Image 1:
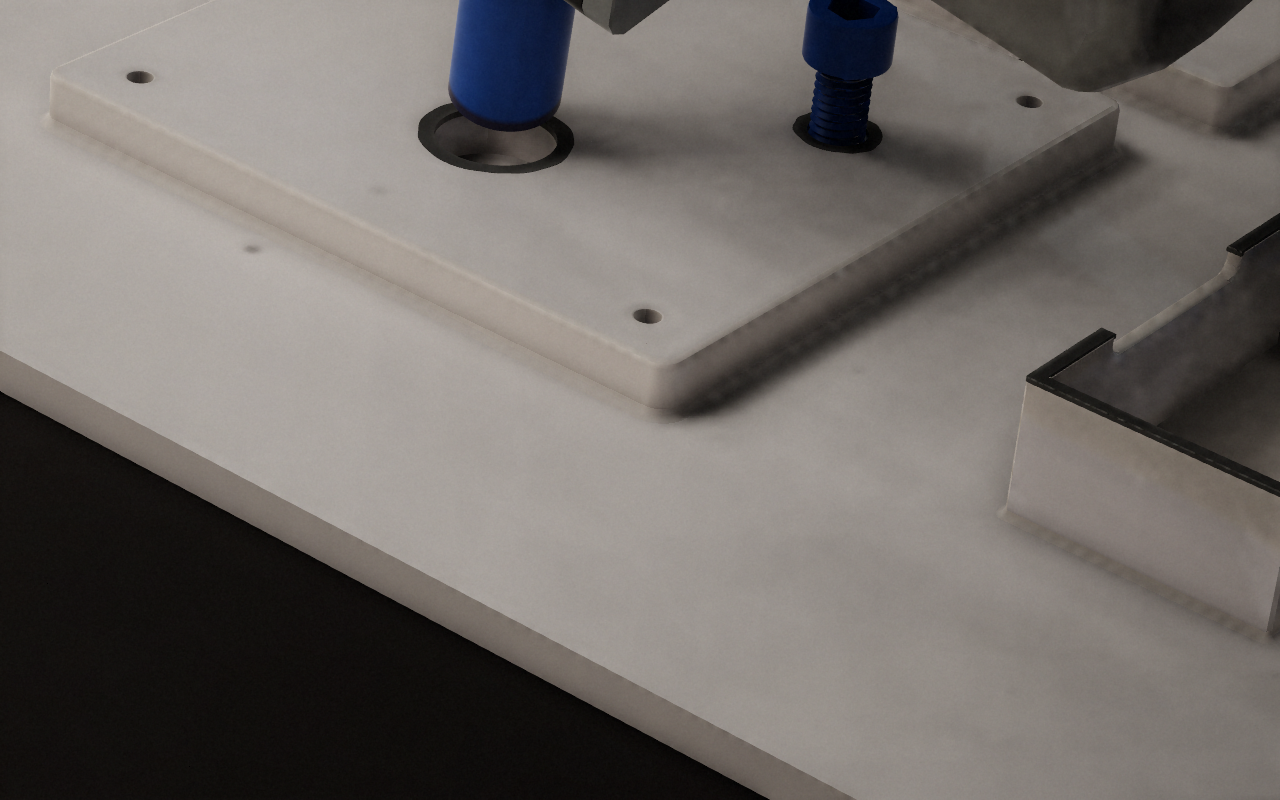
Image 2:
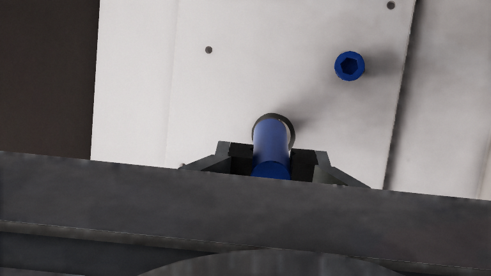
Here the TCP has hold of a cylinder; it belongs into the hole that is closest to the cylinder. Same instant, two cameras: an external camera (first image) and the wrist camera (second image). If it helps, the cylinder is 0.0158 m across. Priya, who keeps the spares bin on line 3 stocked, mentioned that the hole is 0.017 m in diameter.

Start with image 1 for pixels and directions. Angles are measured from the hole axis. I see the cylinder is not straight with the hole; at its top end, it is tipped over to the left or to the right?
It is tipped to the right.
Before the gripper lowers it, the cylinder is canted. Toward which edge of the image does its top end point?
Right
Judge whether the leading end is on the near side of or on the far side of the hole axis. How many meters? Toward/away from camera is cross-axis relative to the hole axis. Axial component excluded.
Far side, 0.0022 m
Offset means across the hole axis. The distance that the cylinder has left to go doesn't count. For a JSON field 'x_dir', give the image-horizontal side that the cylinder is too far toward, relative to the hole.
right
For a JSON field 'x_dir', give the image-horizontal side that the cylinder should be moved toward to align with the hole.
left
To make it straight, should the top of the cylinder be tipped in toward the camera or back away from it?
It should be tipped 17 degrees back away from the camera.
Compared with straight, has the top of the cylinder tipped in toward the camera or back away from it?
It has tipped 17 degrees in toward the camera.
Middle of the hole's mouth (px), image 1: (495, 136)
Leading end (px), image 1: (504, 93)
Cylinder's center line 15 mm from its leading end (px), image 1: (515, 15)
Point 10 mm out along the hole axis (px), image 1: (501, 72)
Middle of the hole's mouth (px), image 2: (273, 135)
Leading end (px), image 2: (270, 132)
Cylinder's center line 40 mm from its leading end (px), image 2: (270, 169)
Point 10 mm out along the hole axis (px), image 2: (269, 138)
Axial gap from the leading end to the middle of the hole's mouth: 0.0056 m
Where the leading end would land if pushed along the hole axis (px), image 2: (272, 131)
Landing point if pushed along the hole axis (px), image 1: (501, 129)
